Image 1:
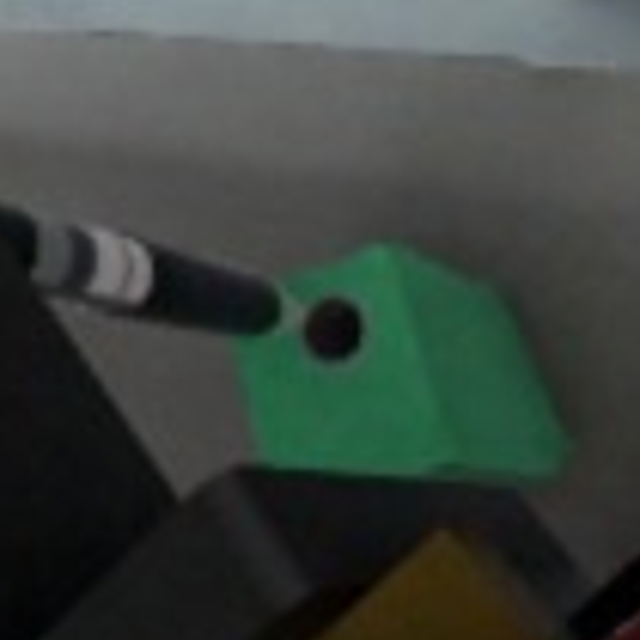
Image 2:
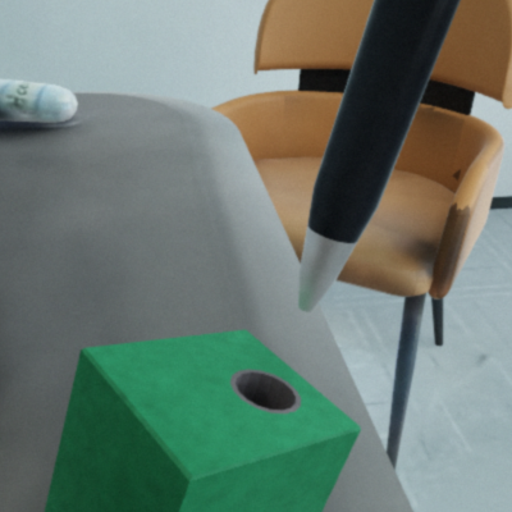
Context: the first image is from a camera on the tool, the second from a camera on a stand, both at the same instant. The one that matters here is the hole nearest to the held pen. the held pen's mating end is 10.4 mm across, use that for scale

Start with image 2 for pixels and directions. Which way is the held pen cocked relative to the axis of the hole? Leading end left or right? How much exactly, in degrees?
Right, 1 deg
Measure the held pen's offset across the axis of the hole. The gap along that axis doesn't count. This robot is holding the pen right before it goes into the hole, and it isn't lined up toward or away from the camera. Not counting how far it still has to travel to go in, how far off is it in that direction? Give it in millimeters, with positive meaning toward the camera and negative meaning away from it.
+3.0 mm
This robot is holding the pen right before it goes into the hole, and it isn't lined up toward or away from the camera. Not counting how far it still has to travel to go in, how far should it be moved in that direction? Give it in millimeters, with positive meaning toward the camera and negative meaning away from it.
-3.0 mm
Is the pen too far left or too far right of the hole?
right
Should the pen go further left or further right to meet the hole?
left
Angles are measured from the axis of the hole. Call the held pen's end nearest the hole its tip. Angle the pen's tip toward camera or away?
toward
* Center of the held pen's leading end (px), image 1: [299, 318]
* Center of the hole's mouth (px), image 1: [332, 330]
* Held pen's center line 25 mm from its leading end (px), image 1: [224, 300]
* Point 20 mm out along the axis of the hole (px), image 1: [280, 313]
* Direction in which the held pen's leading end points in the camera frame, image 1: [0.56, 0.25, 0.79]
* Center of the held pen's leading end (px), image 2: [305, 308]
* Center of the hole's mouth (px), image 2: [265, 390]
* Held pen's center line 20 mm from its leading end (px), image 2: [345, 196]
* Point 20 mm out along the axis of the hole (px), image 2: [302, 296]
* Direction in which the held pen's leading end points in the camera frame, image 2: [-0.25, 0.86, 0.44]
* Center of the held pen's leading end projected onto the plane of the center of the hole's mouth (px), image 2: [269, 400]
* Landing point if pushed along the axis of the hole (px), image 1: [349, 333]
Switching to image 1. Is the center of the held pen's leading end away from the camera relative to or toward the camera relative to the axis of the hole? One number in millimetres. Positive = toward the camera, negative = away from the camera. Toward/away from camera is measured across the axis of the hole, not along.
3.3
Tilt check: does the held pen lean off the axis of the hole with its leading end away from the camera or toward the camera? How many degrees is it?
Away, 1 deg
